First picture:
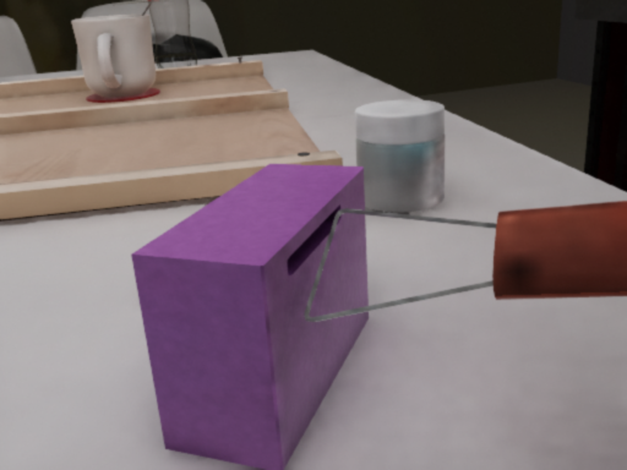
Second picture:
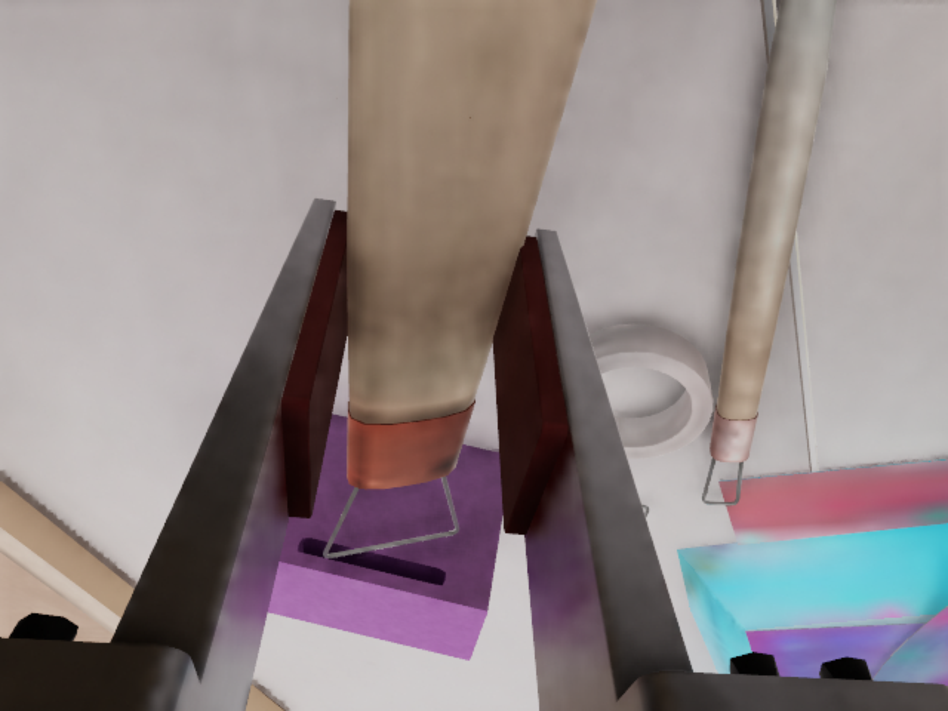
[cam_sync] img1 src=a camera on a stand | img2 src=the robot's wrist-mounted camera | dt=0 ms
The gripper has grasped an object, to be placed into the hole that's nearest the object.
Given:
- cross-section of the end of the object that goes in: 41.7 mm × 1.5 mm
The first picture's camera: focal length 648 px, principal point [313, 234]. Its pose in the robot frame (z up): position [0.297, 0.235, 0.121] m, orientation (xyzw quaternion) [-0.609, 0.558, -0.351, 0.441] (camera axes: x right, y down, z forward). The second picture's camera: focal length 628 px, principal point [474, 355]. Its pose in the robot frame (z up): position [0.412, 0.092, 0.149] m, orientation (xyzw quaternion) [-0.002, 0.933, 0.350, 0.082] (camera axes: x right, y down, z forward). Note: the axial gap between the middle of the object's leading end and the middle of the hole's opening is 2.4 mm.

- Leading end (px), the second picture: [392, 545]
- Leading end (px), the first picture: [320, 261]
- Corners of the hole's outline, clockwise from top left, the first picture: [340, 203], [341, 219], [288, 279], [286, 260]
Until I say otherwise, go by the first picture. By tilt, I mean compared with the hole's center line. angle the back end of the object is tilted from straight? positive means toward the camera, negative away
+5.6°
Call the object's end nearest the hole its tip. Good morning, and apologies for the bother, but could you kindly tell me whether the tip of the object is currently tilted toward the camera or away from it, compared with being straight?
Away
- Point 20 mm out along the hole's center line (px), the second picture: [375, 524]
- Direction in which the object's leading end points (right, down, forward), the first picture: [-0.90, 0.07, 0.42]
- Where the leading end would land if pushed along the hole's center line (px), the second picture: [392, 549]
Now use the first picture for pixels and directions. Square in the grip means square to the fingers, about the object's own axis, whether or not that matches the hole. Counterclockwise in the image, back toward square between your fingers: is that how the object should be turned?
No
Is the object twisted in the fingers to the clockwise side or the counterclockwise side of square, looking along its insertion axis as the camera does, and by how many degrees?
the counterclockwise side, 15.1 degrees
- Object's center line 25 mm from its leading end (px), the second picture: [398, 511]
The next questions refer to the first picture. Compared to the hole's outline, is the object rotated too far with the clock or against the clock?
against
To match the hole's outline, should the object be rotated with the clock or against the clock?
with
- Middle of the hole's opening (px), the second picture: [372, 560]
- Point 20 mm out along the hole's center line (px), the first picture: [385, 242]
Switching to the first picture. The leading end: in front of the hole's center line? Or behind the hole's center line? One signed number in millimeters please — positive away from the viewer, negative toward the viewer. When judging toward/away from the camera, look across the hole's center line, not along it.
-2
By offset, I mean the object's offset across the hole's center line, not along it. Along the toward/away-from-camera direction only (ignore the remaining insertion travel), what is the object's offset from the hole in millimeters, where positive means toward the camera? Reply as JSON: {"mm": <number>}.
{"mm": 2}
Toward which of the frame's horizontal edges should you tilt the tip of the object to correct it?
Toward the top edge
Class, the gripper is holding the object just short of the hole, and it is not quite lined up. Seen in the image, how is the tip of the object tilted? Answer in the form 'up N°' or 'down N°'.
down 7.4°
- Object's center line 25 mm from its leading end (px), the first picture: [406, 257]
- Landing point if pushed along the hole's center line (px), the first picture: [312, 261]
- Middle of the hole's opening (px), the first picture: [317, 237]
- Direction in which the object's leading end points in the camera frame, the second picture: [-0.16, 0.61, 0.78]
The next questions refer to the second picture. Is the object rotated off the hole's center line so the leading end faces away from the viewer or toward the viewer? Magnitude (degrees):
9.3 deg away
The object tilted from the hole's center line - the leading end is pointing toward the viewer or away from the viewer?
Away
